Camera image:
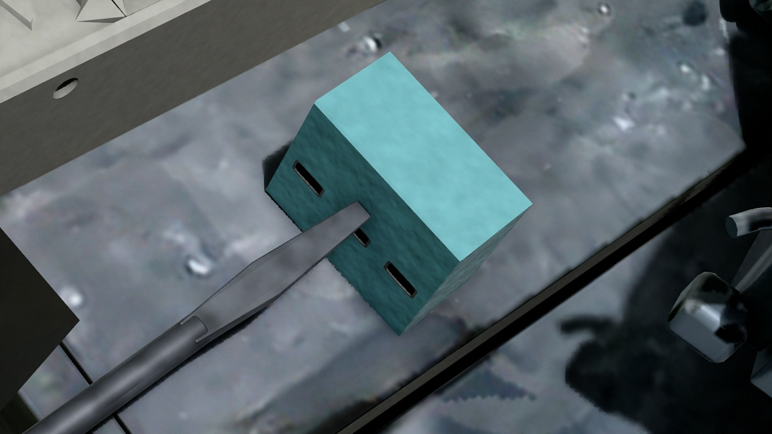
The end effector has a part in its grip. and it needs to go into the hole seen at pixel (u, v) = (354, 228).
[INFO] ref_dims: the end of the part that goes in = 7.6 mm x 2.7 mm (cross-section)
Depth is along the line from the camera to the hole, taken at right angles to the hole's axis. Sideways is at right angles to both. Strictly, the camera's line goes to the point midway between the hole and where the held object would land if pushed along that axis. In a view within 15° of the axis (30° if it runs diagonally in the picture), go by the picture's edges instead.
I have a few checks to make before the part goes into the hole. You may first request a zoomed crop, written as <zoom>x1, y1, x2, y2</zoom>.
<zoom>280, 140, 410, 270</zoom>
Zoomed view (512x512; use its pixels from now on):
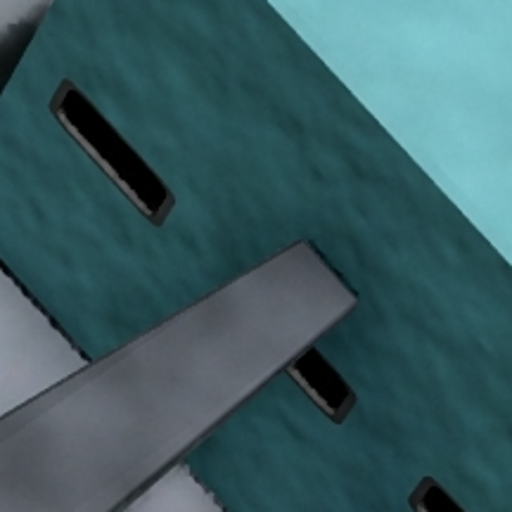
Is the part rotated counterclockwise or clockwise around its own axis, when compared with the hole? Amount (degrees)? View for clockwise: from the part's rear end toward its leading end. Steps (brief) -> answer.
Across its leading end, its midline runs from (299,237) to (361,306)
Matched to the hole, that would run from (299,237) to (361,306)
So it's rolled about 0°
Answer: 0°
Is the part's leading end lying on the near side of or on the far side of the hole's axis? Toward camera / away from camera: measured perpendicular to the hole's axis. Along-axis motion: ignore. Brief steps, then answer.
Leading end at (330,271), hole at (291,350)
Gap along the axis ≈ 0.2 mm
Pushed straight in, it lands at (332,269)
Its miss has a component of 81.0 px to the near side
Scale that way ≈ 9.76 px/mm
Offset = 81.0 / 9.76 = 8.3 mm
Answer: near side
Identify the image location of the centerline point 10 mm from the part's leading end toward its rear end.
(203,363)
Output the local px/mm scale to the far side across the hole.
9.6
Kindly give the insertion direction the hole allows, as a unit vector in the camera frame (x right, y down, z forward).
[0.67, -0.50, 0.56]
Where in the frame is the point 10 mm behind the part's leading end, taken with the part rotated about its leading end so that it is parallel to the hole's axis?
(206,362)
